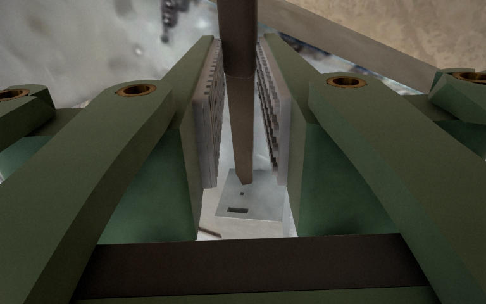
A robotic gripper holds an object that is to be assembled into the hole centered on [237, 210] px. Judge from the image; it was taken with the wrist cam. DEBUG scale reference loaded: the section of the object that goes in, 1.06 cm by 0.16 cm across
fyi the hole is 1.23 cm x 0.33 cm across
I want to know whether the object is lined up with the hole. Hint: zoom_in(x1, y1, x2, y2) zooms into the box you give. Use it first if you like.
zoom_in(190, 120, 300, 230)
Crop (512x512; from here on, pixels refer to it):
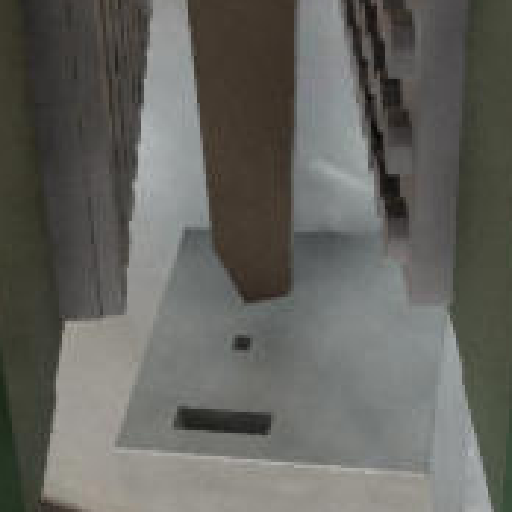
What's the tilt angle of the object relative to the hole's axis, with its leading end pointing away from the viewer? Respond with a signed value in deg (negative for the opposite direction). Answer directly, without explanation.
6
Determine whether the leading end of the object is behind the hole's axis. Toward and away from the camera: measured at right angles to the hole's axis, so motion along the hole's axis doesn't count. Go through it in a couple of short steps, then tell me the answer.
Leading end at (253, 301), hole at (222, 420)
Gap along the axis ≈ 2.7 mm
Pushed straight in, it lands at (256, 314)
Its miss has a component of 94.2 px away from the viewer
Scale that way ≈ 6.07 px/mm
Offset = 94.2 / 6.07 = 15.5 mm
=> yes
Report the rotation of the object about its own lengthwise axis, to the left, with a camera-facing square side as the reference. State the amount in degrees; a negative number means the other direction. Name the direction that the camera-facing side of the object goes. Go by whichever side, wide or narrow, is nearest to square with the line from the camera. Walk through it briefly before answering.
Across its leading end, its midline runs from (243, 298) to (264, 303)
Square to the camera, that would run from (242, 301) to (264, 300)
So it's rolled about 19° to the left
=> 19
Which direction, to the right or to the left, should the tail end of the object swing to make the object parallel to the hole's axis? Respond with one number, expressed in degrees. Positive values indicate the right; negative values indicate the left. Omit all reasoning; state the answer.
-6
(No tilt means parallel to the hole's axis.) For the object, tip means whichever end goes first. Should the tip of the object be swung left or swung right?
It should be swung right.
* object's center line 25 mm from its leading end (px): (248, 171)
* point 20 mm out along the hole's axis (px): (193, 314)
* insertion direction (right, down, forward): [0.15, 0.73, 0.66]
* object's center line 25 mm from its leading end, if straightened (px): (221, 162)
